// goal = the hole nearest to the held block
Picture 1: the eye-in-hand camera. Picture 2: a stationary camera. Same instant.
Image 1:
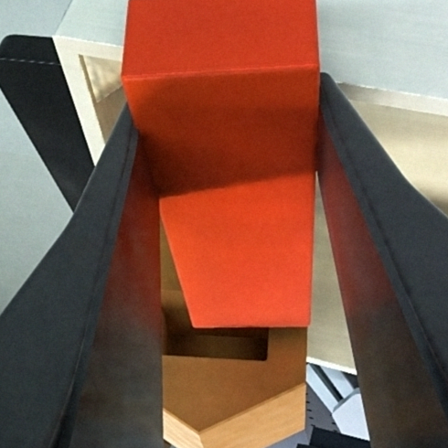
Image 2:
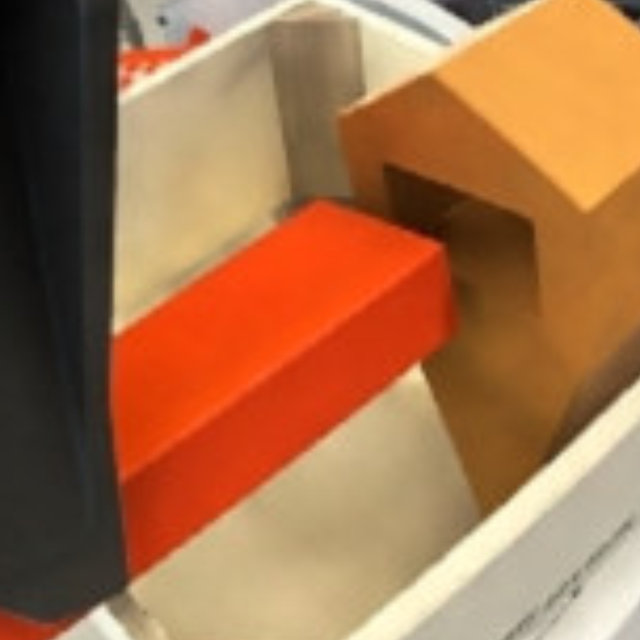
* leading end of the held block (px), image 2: (389, 260)
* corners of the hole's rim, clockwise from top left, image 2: (380, 160), (533, 220), (542, 320), (399, 251)
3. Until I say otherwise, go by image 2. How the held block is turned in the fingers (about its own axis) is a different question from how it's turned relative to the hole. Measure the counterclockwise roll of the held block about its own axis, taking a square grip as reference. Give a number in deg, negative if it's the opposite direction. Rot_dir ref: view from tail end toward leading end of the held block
-5
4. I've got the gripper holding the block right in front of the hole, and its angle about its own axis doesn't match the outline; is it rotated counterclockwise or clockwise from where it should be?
It's rotated 4° counterclockwise from where it should be.
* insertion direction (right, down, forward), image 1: [0.15, 0.50, 0.85]
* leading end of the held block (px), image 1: (250, 297)
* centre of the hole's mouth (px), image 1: (209, 324)
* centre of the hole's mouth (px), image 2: (460, 237)
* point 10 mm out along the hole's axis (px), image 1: (205, 306)
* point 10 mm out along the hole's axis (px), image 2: (414, 272)
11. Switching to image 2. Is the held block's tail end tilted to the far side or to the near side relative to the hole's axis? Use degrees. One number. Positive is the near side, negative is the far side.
1
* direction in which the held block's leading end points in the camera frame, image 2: [0.80, -0.56, 0.21]
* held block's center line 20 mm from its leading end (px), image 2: (293, 329)
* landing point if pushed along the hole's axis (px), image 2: (415, 240)
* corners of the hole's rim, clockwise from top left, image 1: (154, 289), (270, 294), (267, 361), (146, 354)
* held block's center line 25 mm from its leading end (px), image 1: (244, 247)
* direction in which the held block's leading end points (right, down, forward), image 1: [0.15, 0.48, 0.86]
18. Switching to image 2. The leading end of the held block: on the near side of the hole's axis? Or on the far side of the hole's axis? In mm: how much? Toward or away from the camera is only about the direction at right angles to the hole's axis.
11 mm to the far side
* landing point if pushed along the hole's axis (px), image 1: (251, 308)
